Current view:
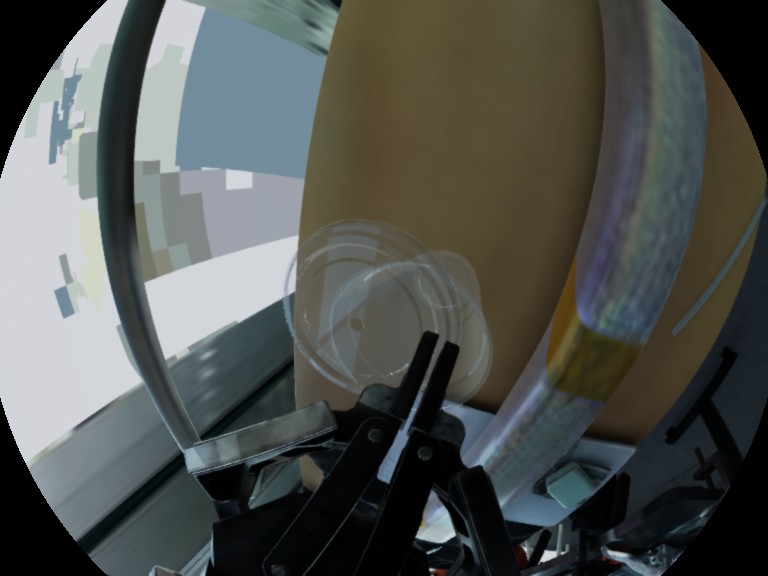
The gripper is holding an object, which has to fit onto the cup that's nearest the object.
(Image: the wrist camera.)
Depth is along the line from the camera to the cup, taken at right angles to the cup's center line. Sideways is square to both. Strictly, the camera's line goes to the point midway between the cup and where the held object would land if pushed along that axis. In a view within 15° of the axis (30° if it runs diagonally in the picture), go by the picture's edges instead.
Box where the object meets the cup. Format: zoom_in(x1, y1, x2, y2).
zoom_in(200, 80, 590, 470)
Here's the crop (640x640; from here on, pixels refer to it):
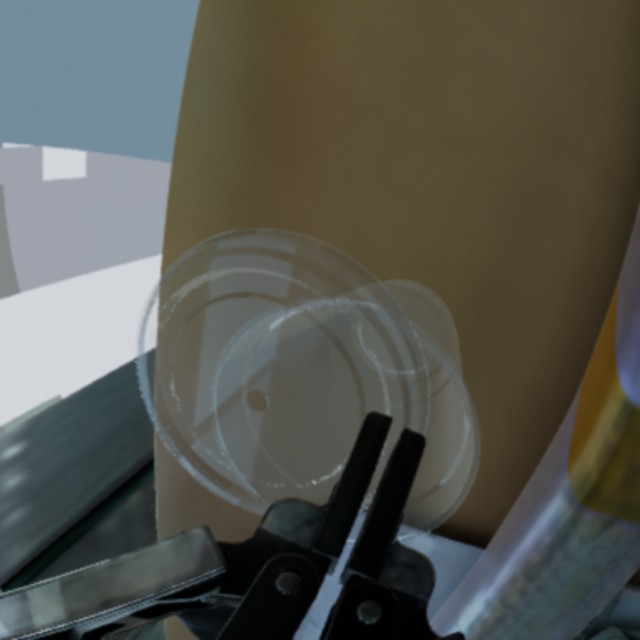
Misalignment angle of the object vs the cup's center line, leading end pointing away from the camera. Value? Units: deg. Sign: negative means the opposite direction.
+2
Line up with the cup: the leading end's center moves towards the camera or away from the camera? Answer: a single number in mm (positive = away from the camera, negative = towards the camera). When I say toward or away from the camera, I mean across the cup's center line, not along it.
+3.7
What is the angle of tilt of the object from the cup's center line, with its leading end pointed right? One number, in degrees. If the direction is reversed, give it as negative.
-1
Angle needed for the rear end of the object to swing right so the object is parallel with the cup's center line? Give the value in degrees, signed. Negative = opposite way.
-1
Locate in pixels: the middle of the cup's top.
x=332, y=441
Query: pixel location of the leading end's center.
x=268, y=389
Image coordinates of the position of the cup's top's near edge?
x=426, y=338
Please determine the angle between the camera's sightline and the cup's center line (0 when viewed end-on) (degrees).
38 deg
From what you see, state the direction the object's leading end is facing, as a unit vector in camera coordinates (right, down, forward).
[0.36, -0.33, 0.87]
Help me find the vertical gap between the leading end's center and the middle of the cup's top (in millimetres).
5.1 mm
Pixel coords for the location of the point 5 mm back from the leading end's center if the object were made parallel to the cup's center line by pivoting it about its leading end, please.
x=260, y=396
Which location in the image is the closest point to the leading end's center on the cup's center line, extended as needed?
x=327, y=450
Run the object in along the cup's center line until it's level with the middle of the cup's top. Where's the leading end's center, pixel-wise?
x=275, y=382
